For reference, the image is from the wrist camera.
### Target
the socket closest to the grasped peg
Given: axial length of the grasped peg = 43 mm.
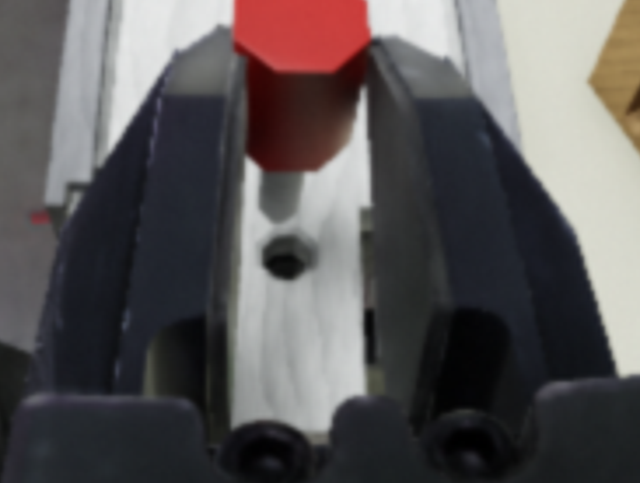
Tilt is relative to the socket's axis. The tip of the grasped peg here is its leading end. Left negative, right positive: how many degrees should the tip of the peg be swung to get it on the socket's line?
2°
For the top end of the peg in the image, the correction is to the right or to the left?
left
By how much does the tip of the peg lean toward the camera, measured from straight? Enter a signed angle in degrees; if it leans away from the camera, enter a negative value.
4°
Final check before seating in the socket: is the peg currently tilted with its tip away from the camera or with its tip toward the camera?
It is tilted with its tip 4° toward the camera.
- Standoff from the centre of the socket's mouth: 0.007 m
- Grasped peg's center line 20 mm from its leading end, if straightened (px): [282, 146]
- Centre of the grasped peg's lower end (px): [277, 216]
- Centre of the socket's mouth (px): [286, 254]
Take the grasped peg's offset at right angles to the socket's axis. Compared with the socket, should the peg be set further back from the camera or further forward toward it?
Further forward
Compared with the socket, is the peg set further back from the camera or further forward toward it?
Further back
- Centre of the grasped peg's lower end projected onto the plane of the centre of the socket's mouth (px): [275, 238]
